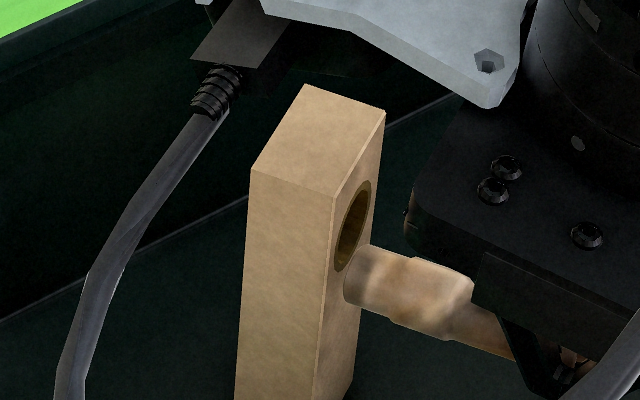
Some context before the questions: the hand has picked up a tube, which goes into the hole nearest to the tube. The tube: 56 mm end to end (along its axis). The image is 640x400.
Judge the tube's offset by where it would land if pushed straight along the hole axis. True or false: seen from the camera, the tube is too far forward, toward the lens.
True

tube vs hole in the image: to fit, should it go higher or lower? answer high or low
high

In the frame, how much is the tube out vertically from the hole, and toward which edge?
9.8 mm, toward the bottom edge
